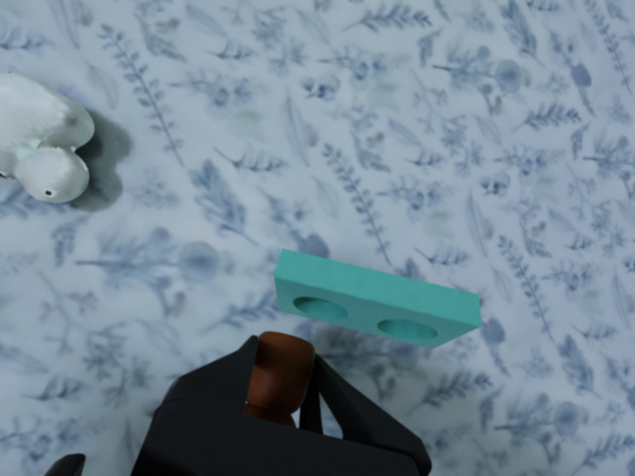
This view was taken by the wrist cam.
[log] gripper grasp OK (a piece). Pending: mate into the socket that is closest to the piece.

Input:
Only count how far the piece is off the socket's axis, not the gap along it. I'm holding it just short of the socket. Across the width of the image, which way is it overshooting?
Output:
To the left.
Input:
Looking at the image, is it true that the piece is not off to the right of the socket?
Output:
Yes
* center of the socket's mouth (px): (320, 308)
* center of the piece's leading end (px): (288, 340)
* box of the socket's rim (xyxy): [292, 296, 348, 319]
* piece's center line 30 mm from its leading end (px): (270, 404)
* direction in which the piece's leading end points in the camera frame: [0.22, -0.82, 0.53]
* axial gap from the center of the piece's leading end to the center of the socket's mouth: 0.0212 m
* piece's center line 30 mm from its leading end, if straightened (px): (270, 404)
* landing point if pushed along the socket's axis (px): (298, 302)
